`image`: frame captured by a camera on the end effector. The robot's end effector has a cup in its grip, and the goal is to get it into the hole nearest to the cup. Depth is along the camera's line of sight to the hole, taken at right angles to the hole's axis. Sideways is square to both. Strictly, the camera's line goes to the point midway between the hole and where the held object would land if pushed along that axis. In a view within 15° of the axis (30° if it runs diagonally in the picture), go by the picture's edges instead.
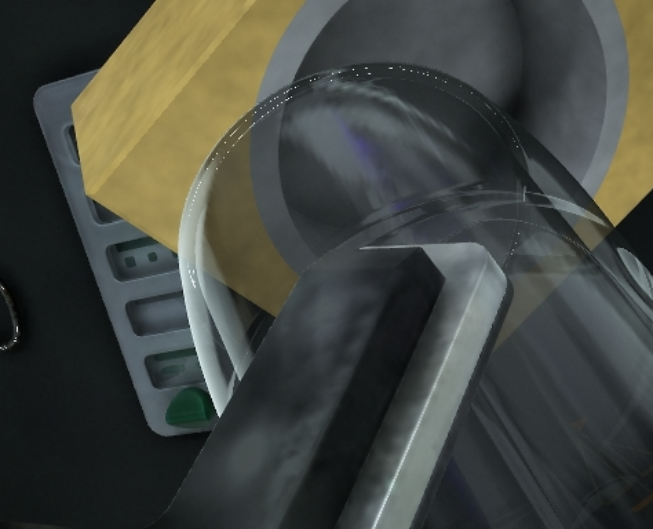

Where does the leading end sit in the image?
[361, 238]
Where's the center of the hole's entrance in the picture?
[452, 139]
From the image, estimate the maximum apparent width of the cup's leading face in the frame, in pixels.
365
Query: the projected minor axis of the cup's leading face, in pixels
303
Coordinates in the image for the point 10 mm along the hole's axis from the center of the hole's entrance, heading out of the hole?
[473, 154]
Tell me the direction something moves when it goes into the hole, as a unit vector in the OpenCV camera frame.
[-0.33, -0.47, 0.82]
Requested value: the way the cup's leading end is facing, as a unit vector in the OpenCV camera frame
[-0.26, -0.51, 0.82]
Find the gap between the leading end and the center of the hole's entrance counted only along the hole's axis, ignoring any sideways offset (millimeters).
7.9
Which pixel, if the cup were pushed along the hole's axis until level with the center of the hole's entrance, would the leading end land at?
[349, 223]
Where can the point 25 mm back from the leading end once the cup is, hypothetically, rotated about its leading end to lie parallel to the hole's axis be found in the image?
[409, 296]
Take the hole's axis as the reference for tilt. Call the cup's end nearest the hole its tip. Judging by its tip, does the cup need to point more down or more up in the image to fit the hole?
down
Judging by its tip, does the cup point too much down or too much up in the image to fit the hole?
up
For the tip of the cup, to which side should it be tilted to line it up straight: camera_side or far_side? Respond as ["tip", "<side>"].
["tip", "camera_side"]
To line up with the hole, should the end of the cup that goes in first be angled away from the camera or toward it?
toward
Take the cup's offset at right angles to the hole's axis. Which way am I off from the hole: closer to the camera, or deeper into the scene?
Closer to the camera.
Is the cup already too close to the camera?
Yes
